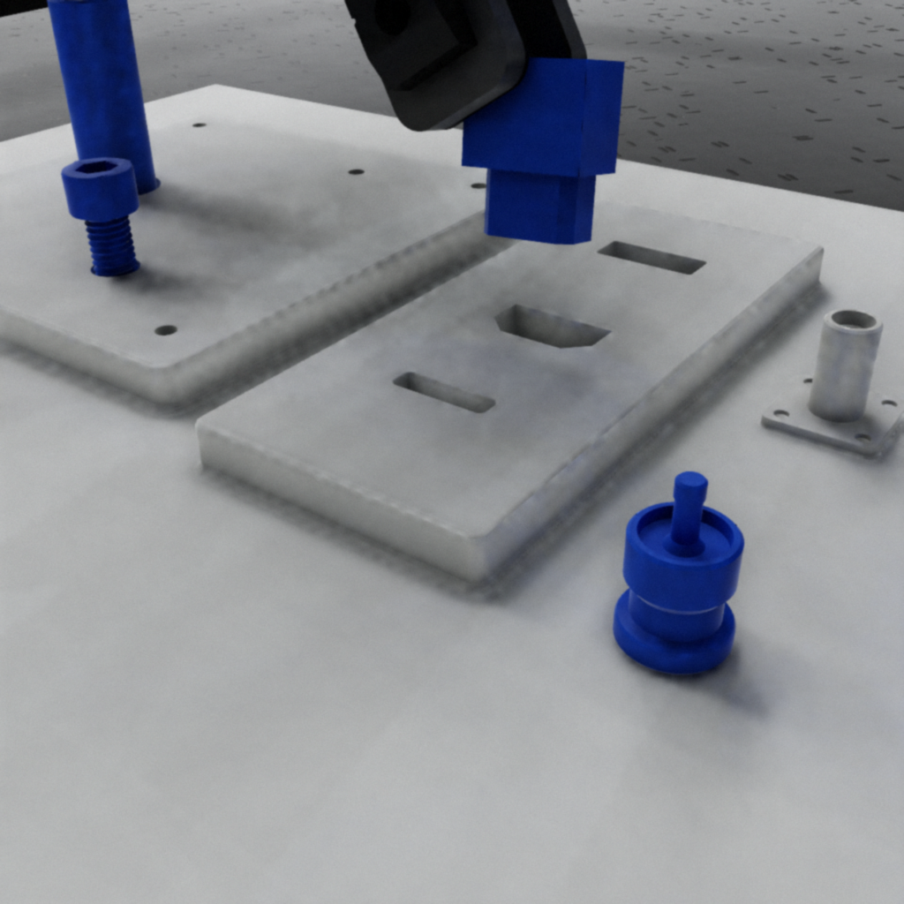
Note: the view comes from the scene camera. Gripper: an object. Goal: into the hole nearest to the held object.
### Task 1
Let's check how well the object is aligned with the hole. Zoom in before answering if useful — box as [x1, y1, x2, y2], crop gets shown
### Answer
[250, 10, 660, 420]
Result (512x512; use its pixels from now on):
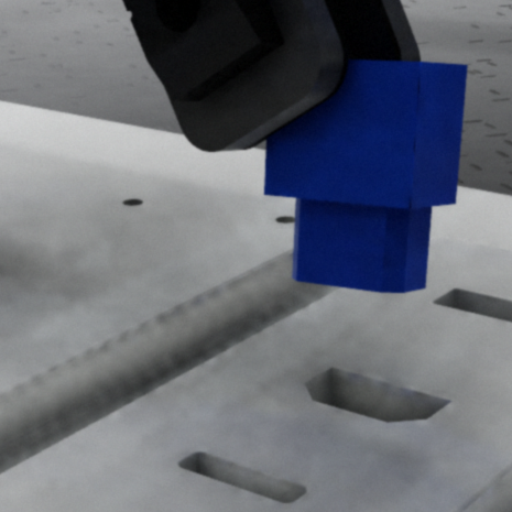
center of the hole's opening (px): [370, 396]
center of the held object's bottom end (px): [354, 283]
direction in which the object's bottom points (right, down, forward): [-0.04, 0.94, 0.33]
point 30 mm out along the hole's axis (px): [379, 167]
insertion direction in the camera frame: [0.01, 0.85, 0.53]
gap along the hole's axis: 14.4 mm
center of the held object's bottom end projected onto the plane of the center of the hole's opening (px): [351, 386]
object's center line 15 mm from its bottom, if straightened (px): [357, 166]
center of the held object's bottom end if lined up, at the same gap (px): [374, 291]
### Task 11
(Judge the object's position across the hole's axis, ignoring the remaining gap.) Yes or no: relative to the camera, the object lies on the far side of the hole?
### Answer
Yes
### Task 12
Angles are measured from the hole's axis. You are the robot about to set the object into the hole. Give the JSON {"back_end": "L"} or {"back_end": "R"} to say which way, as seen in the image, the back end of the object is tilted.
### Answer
{"back_end": "R"}
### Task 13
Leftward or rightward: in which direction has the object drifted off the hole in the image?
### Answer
Leftward
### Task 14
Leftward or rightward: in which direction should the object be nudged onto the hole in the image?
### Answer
Rightward
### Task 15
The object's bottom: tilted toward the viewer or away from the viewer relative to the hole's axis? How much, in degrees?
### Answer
toward, 13 deg
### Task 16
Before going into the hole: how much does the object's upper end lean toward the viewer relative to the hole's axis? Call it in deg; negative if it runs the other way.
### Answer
-13
